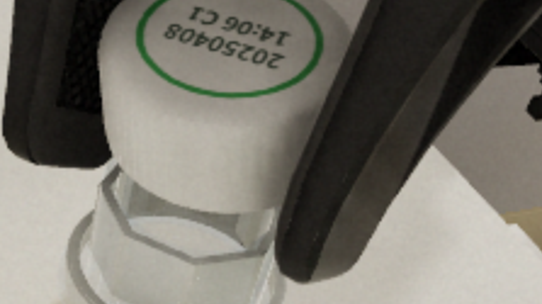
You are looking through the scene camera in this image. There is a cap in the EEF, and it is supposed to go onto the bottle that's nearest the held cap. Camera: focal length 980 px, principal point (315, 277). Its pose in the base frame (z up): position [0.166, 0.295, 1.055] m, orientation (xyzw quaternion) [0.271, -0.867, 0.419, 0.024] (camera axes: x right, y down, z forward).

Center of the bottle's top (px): (196, 195)
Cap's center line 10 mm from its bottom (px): (229, 65)
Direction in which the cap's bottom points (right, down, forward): [-0.09, 0.63, 0.77]
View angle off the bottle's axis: 52.0°
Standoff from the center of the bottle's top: 10.0 mm
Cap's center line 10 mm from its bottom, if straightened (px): (245, 60)
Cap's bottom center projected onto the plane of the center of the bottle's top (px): (212, 186)
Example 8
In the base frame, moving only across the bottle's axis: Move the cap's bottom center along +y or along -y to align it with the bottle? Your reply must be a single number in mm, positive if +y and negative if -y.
3.3
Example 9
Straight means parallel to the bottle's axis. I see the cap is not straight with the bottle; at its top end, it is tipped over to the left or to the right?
It is tipped to the left.
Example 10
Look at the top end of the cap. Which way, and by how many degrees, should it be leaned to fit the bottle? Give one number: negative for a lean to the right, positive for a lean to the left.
-9.8°
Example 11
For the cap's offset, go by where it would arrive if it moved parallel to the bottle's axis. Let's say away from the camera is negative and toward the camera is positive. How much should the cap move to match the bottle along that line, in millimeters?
+2.8 mm
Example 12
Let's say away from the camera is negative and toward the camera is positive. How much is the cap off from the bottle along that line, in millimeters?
-2.8 mm
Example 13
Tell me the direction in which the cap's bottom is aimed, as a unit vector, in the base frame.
[-0.09, -0.21, -0.97]
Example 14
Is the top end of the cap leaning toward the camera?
Yes
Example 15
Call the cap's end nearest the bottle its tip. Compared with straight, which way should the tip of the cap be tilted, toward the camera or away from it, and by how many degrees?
Toward the camera, 9.1°
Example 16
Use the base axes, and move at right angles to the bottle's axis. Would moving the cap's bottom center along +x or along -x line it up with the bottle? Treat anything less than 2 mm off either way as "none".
none
